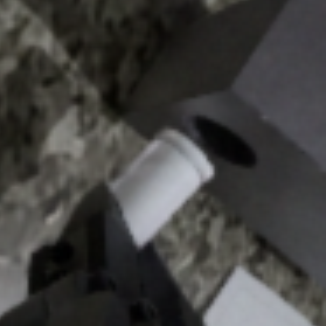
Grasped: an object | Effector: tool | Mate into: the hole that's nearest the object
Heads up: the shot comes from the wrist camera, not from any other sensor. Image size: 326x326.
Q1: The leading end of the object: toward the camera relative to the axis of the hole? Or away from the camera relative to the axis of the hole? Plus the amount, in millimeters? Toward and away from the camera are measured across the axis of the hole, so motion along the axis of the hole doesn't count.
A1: Unclear from this view: probably between 2.0 mm toward and 10.0 mm away. I'd look again from closer, or from another side.
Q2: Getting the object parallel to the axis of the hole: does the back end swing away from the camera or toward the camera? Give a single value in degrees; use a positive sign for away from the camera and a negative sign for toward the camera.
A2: -3
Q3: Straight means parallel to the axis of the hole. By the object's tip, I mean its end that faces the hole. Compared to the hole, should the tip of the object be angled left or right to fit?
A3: Left.
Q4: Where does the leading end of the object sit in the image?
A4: [188, 150]
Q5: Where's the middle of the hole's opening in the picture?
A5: [219, 141]
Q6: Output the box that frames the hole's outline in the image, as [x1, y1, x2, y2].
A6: [183, 114, 257, 167]
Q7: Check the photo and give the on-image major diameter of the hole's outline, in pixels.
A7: 86 px
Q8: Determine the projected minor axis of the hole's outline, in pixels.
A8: 29 px
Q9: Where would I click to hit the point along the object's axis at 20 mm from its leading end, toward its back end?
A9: [137, 203]
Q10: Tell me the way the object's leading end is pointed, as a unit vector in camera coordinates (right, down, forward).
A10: [0.69, -0.70, 0.20]
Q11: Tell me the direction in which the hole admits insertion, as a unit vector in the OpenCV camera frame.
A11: [0.56, -0.79, 0.26]
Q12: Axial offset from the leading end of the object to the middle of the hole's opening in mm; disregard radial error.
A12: 6.6 mm
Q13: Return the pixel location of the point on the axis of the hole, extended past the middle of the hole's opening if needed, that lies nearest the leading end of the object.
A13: [206, 161]
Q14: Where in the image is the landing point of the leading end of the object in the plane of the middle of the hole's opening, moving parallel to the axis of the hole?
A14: [201, 131]
